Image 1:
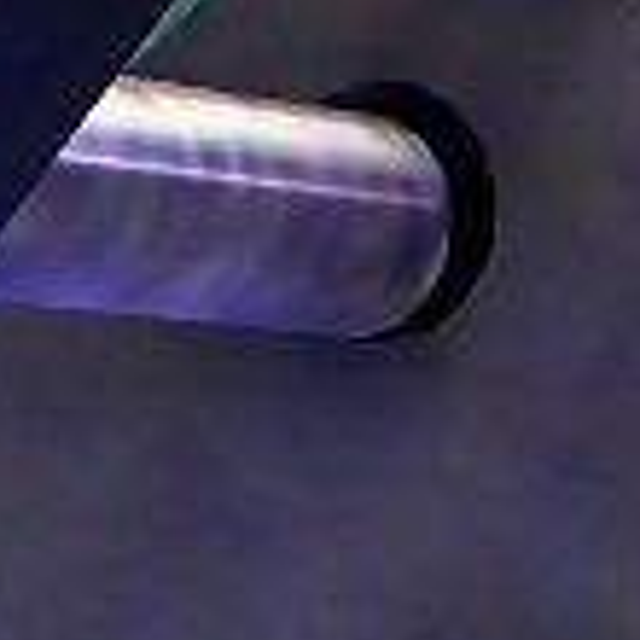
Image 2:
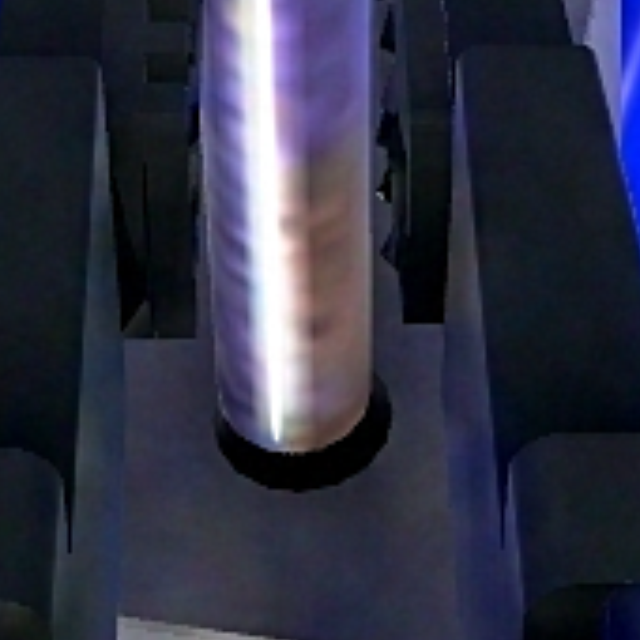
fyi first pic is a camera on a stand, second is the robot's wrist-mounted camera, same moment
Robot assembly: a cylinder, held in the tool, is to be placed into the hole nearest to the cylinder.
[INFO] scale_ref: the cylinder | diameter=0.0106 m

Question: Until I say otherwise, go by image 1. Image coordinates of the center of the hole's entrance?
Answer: (380, 211)
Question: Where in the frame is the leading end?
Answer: (364, 226)
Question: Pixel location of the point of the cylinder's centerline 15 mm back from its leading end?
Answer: (184, 203)
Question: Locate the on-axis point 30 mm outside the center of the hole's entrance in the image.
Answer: (40, 179)
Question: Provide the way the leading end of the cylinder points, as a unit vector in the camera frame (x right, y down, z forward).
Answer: [0.50, 0.05, 0.86]
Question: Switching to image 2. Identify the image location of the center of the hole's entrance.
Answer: (302, 416)
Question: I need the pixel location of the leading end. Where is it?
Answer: (294, 396)
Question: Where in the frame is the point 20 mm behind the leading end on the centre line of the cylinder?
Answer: (287, 200)
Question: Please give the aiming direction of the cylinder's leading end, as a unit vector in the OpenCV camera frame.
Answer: [0.02, 0.78, 0.63]
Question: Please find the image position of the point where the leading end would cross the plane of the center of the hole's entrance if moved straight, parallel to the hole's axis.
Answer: (296, 409)
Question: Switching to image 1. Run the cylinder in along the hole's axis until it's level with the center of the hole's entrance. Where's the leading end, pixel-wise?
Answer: (379, 227)
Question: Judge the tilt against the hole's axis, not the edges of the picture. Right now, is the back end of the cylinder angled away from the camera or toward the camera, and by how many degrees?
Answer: Away from the camera, 3 degrees
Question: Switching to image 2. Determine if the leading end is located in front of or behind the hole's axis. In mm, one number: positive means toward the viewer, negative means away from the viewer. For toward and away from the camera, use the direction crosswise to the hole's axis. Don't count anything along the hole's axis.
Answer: -1
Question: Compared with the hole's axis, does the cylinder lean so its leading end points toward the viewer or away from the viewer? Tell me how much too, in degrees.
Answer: 1° toward
